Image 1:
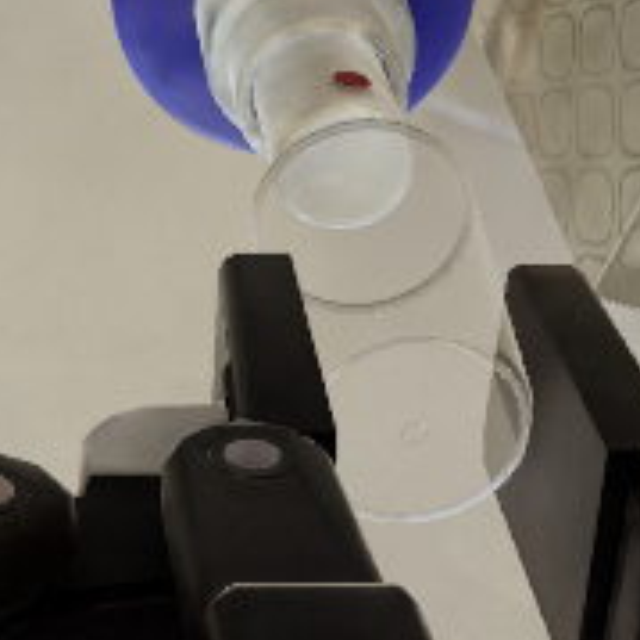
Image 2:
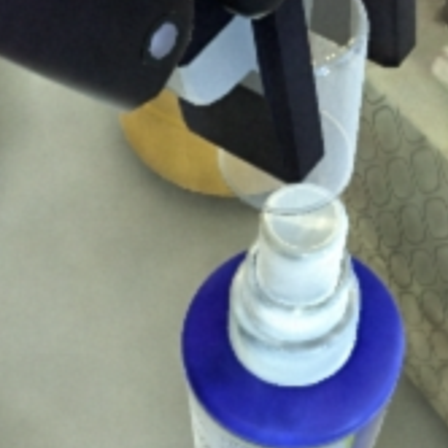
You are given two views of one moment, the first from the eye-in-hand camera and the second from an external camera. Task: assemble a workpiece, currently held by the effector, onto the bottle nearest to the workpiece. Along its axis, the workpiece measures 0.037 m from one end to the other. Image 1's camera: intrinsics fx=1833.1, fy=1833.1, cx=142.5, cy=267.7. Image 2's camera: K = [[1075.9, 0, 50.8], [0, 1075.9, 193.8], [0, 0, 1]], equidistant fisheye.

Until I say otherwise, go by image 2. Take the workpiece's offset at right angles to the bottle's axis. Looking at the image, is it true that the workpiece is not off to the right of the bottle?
Yes
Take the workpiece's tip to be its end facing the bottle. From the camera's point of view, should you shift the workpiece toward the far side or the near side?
The near side
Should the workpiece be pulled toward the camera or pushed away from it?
pulled
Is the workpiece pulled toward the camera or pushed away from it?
pushed
